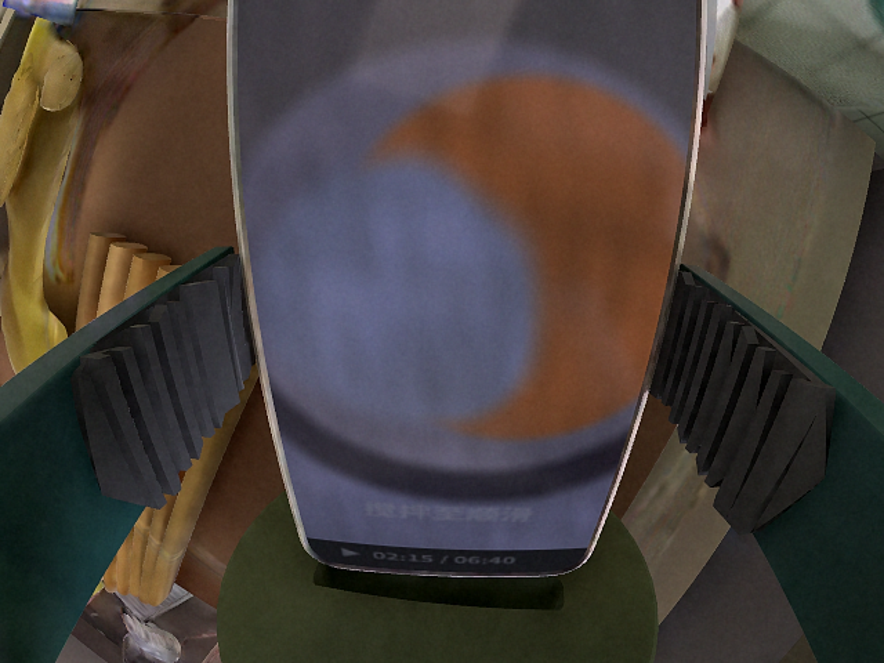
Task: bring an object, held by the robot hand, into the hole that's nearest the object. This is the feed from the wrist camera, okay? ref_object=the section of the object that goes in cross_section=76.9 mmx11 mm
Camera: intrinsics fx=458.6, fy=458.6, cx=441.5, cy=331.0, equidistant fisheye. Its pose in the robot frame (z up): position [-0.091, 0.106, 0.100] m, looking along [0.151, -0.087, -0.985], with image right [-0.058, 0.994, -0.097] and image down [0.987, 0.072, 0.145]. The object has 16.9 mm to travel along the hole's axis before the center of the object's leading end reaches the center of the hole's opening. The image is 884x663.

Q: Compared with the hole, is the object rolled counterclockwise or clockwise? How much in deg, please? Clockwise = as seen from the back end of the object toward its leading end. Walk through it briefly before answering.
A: Across its leading end, its midline runs from [327, 554] to [563, 563]
Matched to the hole, that would run from [329, 547] to [564, 571]
So it's rolled about 5° counterclockwise
Answer: counterclockwise, 5 deg
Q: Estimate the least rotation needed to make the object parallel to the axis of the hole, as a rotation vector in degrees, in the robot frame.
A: [0, 2, 1]
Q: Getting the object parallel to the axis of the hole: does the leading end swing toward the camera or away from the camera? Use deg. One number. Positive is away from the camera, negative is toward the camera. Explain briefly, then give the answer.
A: If it were straight, the object would be seen about 33° from end-on
It's seen about 35° from end-on
Its back end leans 35 - 33 = 2° away from the camera, so its leading end points toward the camera
Answer: 2
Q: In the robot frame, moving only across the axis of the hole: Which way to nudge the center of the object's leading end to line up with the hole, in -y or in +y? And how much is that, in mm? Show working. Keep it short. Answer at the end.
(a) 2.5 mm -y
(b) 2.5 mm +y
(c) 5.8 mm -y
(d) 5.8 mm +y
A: Move right ≈ -2.3 mm, along [-0.05, 0.99, -0.09]
Move away from the camera ≈ 2.1 mm, along [-0.33, -0.10, -0.94]
y: -2.3 × 0.99 + 2.1 × -0.1 = -2.5 mm
Answer: a
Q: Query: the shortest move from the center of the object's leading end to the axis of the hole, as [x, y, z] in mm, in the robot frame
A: [-0.6, -2.6, -1.8]
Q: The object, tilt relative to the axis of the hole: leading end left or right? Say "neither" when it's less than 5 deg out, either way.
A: neither
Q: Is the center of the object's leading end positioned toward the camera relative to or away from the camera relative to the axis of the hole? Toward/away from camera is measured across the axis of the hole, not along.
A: toward
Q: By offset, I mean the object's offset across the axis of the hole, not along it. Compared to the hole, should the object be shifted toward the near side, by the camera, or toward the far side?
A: Toward the far side, 2.1 mm.
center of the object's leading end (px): [445, 564]
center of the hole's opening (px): [437, 587]
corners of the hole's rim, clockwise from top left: [321, 554], [562, 578], [564, 609], [310, 584]
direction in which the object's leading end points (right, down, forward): [-0.03, 0.90, 0.44]
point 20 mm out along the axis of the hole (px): [437, 551]
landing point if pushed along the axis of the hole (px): [444, 593]
